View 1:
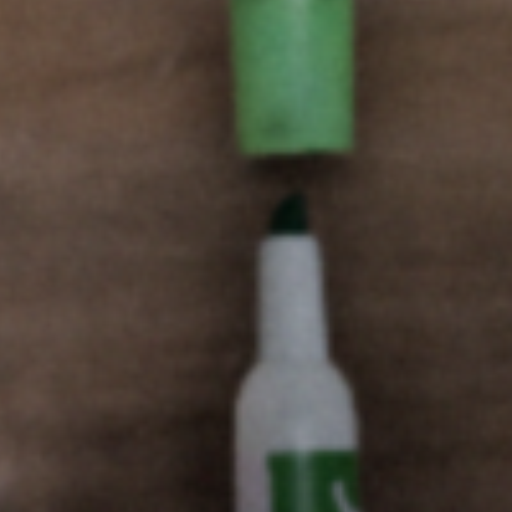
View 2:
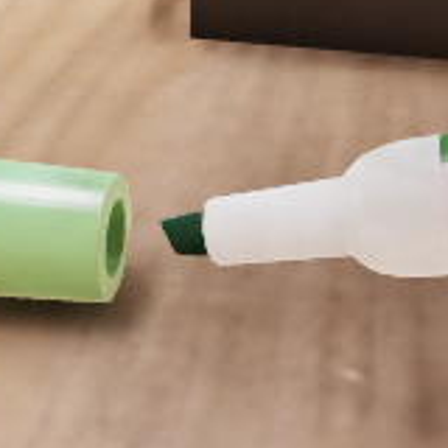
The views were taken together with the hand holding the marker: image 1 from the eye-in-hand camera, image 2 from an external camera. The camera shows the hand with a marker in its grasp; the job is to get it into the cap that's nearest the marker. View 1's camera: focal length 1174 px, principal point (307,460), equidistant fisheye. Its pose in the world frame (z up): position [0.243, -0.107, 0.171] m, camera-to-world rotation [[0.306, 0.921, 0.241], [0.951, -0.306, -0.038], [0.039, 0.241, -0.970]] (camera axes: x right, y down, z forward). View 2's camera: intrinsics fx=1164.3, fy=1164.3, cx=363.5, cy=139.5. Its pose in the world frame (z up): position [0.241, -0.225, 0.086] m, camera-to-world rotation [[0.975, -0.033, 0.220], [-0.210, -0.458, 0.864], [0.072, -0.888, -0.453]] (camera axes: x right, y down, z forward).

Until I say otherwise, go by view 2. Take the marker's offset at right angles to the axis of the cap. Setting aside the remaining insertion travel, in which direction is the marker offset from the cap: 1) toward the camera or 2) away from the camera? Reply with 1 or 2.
1
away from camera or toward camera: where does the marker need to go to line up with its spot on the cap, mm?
away from camera, 1.6 mm
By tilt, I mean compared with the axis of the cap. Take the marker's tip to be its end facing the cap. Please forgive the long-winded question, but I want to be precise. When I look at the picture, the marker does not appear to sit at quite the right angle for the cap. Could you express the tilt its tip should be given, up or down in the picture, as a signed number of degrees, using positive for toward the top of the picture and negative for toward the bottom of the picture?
+12°
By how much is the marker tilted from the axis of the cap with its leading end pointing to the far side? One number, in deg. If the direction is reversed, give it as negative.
8
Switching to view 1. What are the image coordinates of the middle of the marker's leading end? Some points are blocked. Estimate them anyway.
(293,192)
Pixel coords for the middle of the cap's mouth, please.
(296,151)
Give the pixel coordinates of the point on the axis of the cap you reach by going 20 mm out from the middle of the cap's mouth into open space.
(301,296)
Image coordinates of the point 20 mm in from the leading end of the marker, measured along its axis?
(298,339)
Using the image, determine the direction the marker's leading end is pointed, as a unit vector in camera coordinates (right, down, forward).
[-0.04, -1.00, 0.00]
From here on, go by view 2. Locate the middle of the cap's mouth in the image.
(115,237)
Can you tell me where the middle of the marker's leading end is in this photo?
(159,231)
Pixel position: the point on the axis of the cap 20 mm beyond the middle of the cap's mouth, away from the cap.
(278,253)
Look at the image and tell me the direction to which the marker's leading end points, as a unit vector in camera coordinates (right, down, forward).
[-0.98, 0.13, 0.14]
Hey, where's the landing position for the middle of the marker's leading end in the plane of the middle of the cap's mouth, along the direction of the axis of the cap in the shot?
(113,227)
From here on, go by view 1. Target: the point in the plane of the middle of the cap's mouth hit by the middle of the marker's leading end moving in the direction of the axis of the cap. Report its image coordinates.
(291,151)
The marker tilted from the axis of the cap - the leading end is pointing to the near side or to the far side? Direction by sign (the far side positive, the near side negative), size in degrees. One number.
14
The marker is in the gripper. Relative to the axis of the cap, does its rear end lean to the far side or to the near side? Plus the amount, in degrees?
14 deg to the near side
